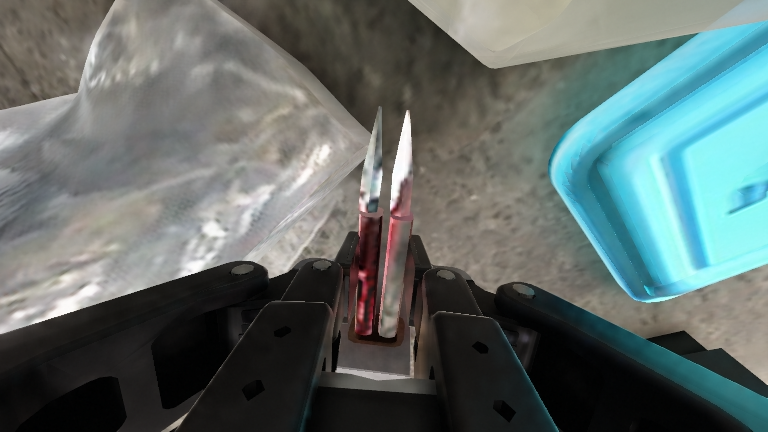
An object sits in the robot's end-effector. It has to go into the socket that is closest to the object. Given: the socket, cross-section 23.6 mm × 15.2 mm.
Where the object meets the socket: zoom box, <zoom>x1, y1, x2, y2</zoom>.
<zoom>300, 120, 540, 360</zoom>
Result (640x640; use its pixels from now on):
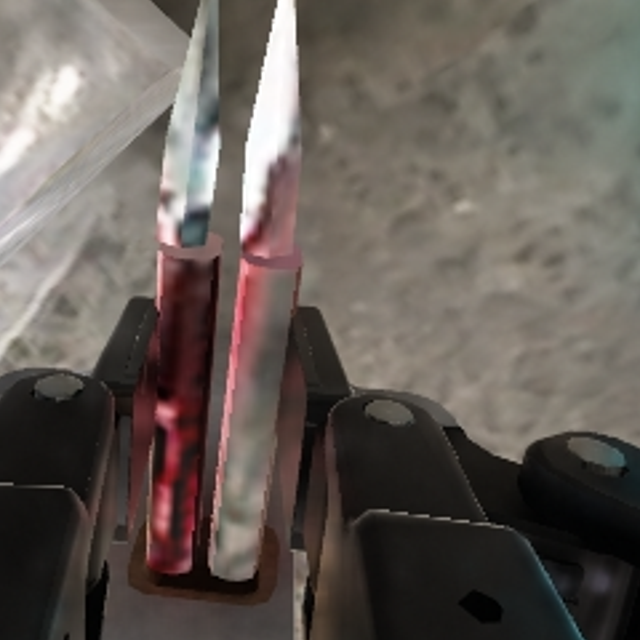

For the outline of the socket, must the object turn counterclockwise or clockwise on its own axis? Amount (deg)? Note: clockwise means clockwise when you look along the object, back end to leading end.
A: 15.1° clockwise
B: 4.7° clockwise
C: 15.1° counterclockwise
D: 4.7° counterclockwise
B

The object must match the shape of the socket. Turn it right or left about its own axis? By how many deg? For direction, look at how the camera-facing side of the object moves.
Left, 4.7°

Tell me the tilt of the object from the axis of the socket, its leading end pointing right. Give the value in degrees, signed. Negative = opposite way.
-3.9

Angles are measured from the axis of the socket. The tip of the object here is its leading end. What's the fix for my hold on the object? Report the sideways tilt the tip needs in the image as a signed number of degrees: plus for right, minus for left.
3.9°

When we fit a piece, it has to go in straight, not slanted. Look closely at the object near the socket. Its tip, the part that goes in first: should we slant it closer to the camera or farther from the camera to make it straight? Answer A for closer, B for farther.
B

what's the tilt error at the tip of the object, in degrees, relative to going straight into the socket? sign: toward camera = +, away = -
+5.6°

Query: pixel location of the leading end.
(203, 548)

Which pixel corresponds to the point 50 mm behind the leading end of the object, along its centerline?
(225, 323)

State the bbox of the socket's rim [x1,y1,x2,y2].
[142, 521, 265, 595]

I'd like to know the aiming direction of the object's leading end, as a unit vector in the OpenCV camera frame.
[-0.09, 0.93, 0.35]

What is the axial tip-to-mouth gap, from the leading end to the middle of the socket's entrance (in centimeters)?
0.19 cm

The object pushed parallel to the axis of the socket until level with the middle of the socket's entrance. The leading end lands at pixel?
(203, 555)
